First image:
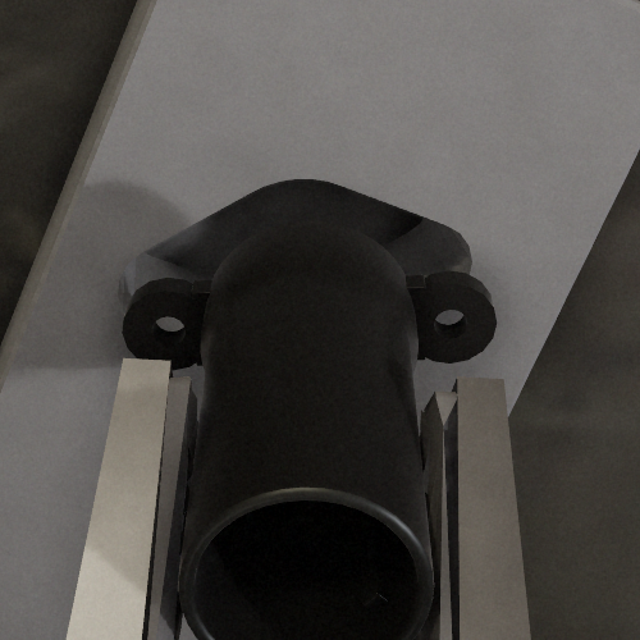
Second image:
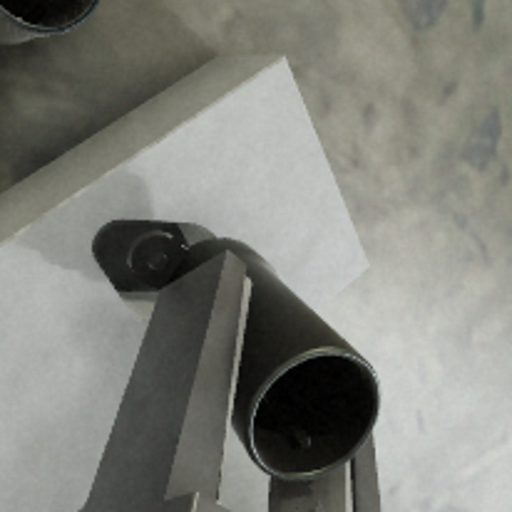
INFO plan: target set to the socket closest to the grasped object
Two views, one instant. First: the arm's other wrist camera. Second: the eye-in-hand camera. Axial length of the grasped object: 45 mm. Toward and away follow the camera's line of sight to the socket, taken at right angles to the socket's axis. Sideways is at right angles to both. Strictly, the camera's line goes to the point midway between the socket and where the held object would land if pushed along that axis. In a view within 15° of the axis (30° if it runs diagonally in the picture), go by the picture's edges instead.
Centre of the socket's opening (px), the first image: (297, 277)
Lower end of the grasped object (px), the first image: (310, 313)
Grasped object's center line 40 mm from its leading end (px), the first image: (306, 554)
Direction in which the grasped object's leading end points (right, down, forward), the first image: [-0.02, -0.41, 0.91]
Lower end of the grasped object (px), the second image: (215, 292)
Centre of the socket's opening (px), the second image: (177, 277)
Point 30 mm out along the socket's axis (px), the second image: (245, 326)
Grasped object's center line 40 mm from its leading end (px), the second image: (301, 398)
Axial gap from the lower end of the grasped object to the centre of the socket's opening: 16.4 mm
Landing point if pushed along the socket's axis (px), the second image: (181, 268)
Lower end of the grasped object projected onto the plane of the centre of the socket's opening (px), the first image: (295, 262)
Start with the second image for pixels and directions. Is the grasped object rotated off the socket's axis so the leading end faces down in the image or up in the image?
Up
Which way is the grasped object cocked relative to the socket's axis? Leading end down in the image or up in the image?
Up
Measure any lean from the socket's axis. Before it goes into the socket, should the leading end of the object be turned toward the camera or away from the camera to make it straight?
toward
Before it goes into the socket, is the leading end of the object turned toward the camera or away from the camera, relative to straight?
away
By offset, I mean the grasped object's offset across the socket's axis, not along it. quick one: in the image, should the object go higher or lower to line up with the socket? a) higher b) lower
b
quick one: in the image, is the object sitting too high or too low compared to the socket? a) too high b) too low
a
